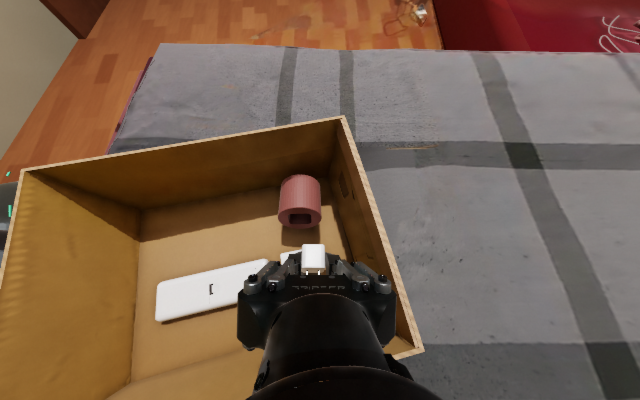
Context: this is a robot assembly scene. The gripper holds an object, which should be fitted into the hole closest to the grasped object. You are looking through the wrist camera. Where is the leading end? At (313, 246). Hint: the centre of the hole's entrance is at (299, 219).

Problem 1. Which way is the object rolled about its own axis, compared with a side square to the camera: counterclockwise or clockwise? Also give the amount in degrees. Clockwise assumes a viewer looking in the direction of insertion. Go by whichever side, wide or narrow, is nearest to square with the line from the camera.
clockwise, 3°

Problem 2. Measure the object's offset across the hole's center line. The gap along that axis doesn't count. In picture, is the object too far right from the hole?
Yes

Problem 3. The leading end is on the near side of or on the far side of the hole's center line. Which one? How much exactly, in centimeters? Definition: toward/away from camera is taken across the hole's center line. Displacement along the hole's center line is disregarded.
Unclear from this view: somewhere between 0.50 cm to the far side and 1.60 cm to the far side. I'd look again from closer, or from another side.

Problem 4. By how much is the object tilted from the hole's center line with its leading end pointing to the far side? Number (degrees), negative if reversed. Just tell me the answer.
-2

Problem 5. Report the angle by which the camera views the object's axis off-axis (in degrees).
71°

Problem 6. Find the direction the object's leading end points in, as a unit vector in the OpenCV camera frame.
[-0.01, -0.84, 0.55]

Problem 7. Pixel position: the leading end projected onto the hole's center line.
(299, 243)

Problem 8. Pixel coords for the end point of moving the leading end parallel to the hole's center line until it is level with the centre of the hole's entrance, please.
(312, 223)
